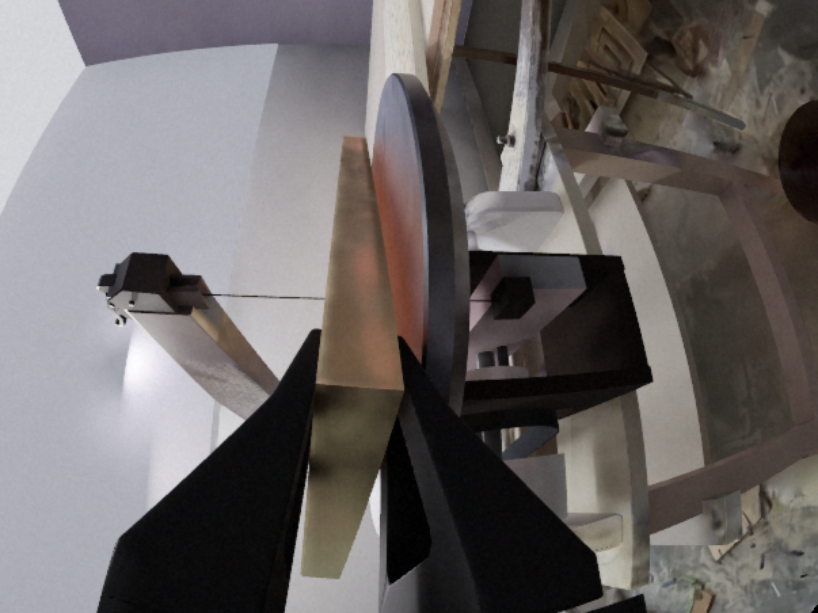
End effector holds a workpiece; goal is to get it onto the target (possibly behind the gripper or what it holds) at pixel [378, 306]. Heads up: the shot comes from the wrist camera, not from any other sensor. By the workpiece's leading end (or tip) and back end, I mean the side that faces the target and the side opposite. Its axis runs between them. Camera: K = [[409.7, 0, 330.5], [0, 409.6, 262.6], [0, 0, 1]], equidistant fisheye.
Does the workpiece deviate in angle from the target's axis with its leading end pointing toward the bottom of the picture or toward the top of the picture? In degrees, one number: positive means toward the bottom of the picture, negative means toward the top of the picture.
4.0
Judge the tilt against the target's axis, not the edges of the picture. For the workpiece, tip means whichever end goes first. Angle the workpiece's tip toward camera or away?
toward
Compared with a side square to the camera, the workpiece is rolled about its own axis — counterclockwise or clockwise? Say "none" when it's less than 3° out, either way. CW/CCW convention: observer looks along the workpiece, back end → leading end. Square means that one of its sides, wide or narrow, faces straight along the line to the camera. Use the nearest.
Clockwise
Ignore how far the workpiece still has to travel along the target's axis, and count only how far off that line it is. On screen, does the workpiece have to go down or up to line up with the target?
Up
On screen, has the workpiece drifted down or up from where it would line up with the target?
Down
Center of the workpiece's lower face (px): [358, 308]
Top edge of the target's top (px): [378, 103]
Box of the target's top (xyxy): [364, 74, 424, 540]
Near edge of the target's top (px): [424, 305]
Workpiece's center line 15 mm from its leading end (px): [331, 306]
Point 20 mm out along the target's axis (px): [341, 305]
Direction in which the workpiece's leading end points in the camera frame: [1.00, 0.09, 0.00]
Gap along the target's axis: 10.8 mm
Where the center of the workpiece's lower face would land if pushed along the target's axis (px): [378, 308]
